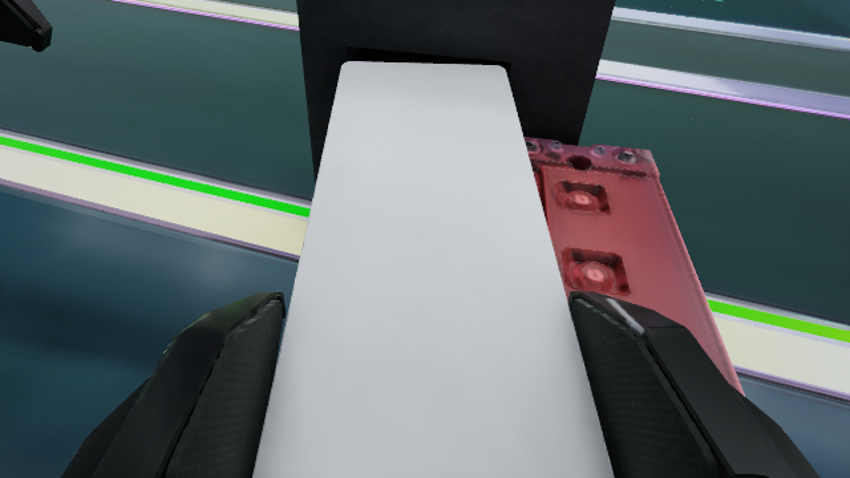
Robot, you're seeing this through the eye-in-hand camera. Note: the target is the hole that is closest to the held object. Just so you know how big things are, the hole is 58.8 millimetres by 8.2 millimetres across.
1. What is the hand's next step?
Swing the held object's back end 9.5° left, pivoting on its leading end. Then slide it straight in.

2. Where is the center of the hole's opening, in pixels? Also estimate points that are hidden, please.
(427, 65)

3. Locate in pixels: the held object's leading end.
(423, 69)

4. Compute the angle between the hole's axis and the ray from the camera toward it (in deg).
22.4°

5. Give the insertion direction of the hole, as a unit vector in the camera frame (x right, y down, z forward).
[0.14, -0.63, 0.77]

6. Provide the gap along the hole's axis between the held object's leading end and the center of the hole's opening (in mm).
6.0 mm

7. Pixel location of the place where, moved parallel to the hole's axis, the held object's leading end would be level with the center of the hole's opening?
(426, 63)

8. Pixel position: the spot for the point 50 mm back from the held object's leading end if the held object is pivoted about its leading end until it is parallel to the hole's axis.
(399, 139)

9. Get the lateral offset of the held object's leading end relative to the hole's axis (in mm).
1.0 mm

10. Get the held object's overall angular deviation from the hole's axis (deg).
9.7°
